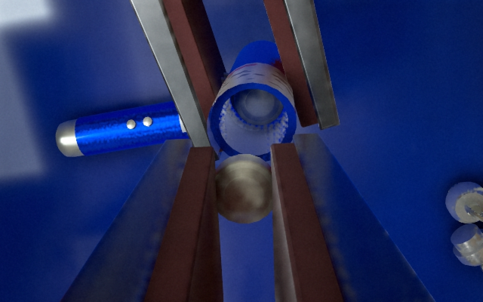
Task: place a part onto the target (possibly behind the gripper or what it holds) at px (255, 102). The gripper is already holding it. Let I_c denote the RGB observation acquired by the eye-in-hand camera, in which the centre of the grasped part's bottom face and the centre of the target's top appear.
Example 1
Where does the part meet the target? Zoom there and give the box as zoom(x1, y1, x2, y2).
zoom(130, 0, 360, 230)
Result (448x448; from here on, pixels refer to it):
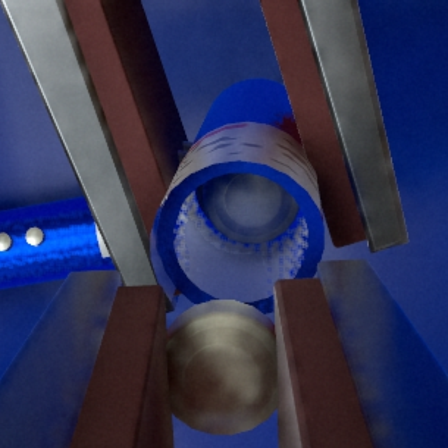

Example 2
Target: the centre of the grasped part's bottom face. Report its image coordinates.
(222, 359)

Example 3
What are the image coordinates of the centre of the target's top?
(244, 199)

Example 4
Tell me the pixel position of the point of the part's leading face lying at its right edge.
(287, 359)

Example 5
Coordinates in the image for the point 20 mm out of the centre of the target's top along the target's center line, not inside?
(227, 260)

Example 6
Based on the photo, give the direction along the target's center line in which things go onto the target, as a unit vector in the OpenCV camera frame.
[0.08, -0.30, 0.95]

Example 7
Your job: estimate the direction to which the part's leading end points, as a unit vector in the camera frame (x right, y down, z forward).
[0.01, -0.31, 0.95]

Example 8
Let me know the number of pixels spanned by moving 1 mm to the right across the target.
11.2

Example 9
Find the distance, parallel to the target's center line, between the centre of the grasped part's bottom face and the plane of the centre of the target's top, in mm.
Unclear from nearly end-on: roughly 20 to 31 mm. A side view would settle it.

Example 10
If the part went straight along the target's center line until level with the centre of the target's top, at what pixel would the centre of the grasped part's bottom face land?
(243, 263)

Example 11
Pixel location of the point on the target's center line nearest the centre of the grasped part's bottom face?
(223, 276)

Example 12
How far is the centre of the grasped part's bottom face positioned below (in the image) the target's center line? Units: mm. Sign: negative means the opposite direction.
6.0

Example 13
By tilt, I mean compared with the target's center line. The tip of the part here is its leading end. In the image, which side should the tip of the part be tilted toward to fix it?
Right

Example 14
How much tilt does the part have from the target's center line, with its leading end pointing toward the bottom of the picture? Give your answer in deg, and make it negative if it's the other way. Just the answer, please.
0
